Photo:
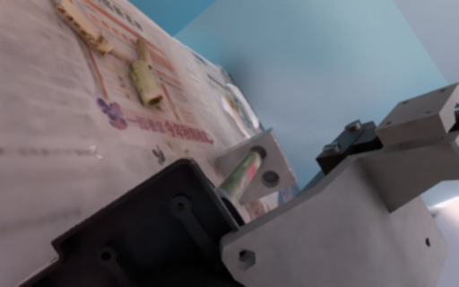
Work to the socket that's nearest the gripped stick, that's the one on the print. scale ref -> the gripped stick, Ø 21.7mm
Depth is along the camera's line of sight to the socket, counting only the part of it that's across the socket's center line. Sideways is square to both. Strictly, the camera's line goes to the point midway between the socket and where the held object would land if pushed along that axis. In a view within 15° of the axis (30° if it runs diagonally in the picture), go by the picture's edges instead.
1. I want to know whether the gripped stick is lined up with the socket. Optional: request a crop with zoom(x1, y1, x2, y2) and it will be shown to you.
zoom(210, 110, 310, 210)
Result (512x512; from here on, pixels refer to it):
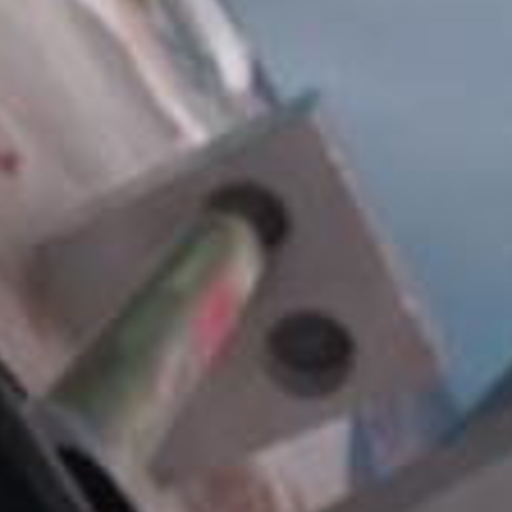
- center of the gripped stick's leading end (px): (219, 253)
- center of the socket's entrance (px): (241, 226)
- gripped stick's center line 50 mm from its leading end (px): (158, 339)
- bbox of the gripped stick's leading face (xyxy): [175, 209, 263, 296]
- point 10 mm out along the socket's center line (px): (237, 237)
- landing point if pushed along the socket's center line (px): (226, 236)
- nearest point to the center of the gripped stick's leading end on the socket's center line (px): (234, 243)
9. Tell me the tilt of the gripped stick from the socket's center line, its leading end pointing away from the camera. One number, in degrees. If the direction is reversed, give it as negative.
-7.6
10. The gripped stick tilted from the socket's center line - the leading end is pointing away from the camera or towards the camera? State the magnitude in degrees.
towards, 7.6 degrees
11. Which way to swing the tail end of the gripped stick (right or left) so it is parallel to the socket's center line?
right
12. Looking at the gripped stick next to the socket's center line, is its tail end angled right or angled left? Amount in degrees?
left, 4.8 degrees
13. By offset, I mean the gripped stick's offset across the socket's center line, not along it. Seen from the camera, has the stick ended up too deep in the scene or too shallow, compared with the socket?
Too deep
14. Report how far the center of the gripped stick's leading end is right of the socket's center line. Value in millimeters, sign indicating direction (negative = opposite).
-2
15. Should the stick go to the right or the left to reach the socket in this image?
The right
